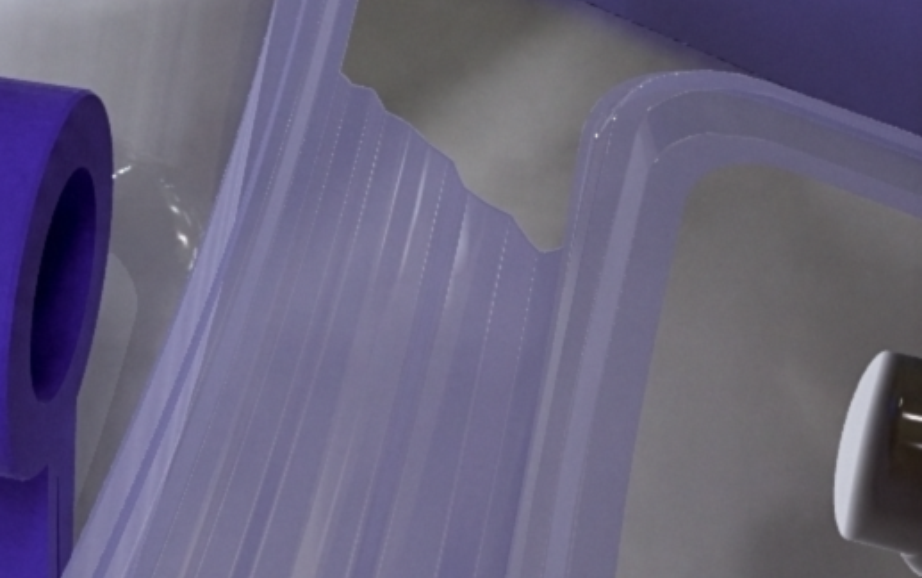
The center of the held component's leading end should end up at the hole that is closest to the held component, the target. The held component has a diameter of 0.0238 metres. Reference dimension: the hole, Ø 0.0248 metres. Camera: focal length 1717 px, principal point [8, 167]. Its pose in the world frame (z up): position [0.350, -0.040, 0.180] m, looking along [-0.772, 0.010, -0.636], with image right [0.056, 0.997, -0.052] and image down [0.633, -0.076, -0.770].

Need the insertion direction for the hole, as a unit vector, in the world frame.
[-0.35, -0.94, 0.00]

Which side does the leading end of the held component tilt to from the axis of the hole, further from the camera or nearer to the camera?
Nearer

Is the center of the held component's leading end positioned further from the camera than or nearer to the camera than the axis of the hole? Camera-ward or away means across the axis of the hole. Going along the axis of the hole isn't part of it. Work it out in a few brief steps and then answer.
Leading end at [867, 444], hole at [64, 285]
Gap along the axis ≈ 77.3 mm
Pushed straight in, it lands at [67, 303]
Its miss has a component of 5.6 px further from the camera
Scale that way ≈ 2.08 px/mm
Offset = 5.6 / 2.08 = 2.7 mm
Answer: Further

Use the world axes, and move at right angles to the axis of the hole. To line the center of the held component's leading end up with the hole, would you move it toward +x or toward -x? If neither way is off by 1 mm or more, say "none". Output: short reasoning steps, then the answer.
Move toward the bottom of the picture ≈ -1.8 mm, along [0.66, -0.25, -0.71]
Move further from the camera ≈ -2.7 mm, along [-0.66, 0.25, -0.71]
x: -1.8 × 0.66 + -2.7 × -0.66 = 0.6 mm
Answer: none

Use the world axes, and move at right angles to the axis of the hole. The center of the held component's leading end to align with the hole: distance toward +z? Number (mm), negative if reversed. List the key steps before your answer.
Move toward the bottom of the picture ≈ -1.8 mm, along [0.66, -0.25, -0.71]
Move further from the camera ≈ -2.7 mm, along [-0.66, 0.25, -0.71]
z: -1.8 × -0.71 + -2.7 × -0.71 = 3.2 mm
Answer: 3.2

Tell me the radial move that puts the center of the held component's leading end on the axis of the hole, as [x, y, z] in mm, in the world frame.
[0.6, -0.2, 3.2]

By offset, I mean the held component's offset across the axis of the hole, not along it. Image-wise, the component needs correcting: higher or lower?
Higher

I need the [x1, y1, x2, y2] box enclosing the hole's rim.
[30, 167, 96, 404]

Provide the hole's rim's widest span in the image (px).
240 px

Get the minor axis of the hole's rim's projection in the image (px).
53 px

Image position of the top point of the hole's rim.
[85, 167]

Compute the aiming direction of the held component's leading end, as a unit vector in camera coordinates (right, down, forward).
[-0.95, -0.22, 0.22]
